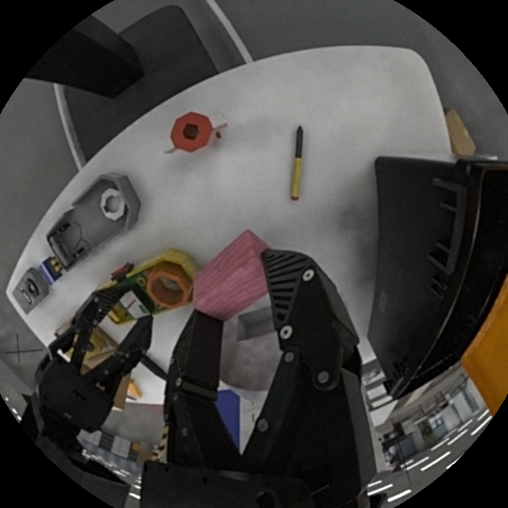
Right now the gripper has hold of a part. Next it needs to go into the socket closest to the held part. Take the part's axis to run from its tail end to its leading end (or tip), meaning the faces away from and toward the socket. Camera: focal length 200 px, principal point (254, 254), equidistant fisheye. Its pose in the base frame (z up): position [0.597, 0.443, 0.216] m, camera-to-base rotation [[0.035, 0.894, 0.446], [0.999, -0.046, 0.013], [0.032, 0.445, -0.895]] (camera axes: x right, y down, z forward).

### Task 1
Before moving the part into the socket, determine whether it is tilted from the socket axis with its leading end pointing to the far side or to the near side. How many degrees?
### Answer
Far side, 10°
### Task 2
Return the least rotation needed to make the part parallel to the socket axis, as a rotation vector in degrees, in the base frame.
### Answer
[5, -14, -21]
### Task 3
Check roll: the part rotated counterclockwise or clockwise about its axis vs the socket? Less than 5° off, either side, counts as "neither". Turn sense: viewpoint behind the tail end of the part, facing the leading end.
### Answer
neither
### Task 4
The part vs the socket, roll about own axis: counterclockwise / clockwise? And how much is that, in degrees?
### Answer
0°
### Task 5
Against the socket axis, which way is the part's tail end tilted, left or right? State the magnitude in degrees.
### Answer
Left, 24°
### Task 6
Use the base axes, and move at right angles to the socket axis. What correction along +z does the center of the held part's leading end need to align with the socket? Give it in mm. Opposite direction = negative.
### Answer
-1.2
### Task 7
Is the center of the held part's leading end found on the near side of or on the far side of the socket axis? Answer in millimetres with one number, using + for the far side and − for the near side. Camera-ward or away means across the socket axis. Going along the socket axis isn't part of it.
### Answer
-0.5
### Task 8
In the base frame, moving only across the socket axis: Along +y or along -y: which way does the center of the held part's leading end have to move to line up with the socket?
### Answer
+y
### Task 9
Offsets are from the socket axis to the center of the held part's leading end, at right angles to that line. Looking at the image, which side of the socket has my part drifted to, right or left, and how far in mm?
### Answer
Left, 2.9 mm
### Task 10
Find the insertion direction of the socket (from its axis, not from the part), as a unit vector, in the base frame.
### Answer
[0.94, 0.33, 0.00]
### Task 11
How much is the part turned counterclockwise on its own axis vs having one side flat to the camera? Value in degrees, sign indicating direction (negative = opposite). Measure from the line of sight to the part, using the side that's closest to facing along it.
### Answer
-34
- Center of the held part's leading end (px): (250, 287)
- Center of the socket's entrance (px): (269, 318)
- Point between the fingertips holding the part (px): (239, 284)
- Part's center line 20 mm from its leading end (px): (232, 276)
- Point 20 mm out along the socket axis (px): (262, 303)
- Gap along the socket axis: 40.9 mm
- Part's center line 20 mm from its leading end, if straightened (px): (240, 268)
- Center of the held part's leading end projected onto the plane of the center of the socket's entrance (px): (267, 320)
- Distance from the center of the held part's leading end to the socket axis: 3.0 mm
